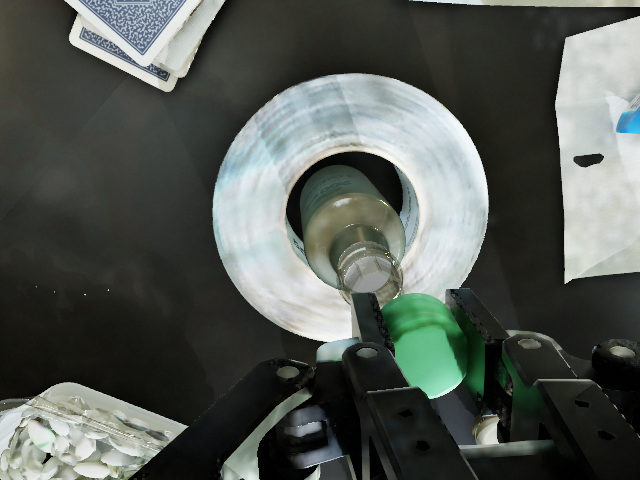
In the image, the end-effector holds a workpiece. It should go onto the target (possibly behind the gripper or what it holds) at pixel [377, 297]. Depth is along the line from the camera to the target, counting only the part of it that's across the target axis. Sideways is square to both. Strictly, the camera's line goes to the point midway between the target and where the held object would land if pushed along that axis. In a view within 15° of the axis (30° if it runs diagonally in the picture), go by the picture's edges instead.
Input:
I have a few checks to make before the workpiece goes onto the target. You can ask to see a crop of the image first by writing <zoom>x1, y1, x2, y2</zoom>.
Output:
<zoom>320, 260, 480, 420</zoom>
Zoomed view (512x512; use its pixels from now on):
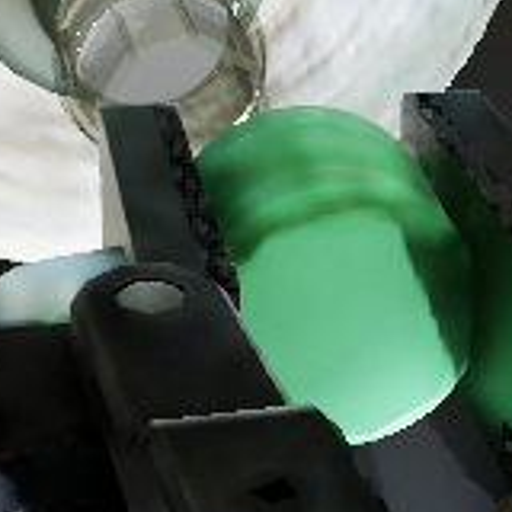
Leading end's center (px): [296, 223]
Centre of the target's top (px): [184, 119]
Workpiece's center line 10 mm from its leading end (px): [319, 277]
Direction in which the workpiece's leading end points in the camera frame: [-0.05, -0.33, 0.94]
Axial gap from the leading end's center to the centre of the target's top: 26.9 mm
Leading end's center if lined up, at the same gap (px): [229, 227]
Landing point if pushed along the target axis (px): [242, 116]

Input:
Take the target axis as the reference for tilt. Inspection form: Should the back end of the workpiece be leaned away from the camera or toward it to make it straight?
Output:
The back end should be leaned 3° toward the camera.

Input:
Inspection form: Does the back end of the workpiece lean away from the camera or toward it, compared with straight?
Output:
The back end leans 3° away from the camera.

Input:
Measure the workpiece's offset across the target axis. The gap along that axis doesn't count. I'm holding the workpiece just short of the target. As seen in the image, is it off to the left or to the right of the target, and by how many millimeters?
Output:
To the right, 6.0 mm

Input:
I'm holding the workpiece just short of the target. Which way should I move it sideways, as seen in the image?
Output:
Left.
